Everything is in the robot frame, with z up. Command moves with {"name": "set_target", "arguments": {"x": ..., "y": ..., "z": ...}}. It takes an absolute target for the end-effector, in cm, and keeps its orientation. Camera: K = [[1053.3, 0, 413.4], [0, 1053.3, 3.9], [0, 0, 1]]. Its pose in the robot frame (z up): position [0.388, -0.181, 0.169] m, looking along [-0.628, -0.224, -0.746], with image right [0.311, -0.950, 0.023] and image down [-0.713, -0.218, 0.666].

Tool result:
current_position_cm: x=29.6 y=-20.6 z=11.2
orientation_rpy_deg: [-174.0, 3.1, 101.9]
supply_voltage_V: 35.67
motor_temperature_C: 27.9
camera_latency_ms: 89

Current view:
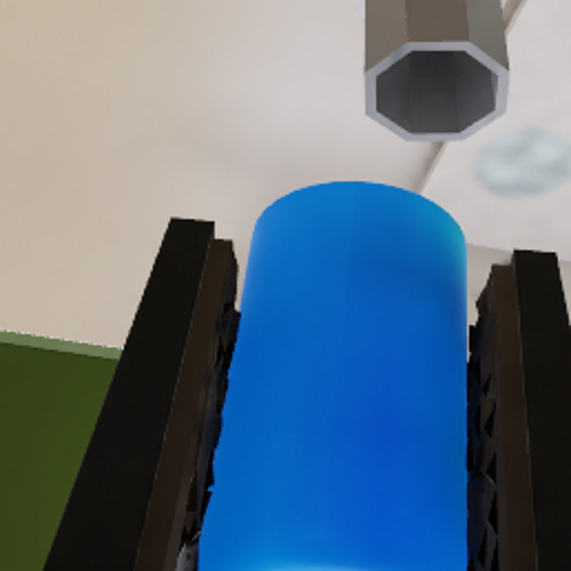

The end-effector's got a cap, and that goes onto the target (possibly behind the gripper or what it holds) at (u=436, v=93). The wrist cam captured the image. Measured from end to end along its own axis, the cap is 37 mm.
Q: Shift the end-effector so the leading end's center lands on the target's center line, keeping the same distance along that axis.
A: {"name": "set_target", "arguments": {"x": 30.3, "y": -21.3, "z": 11.2}}
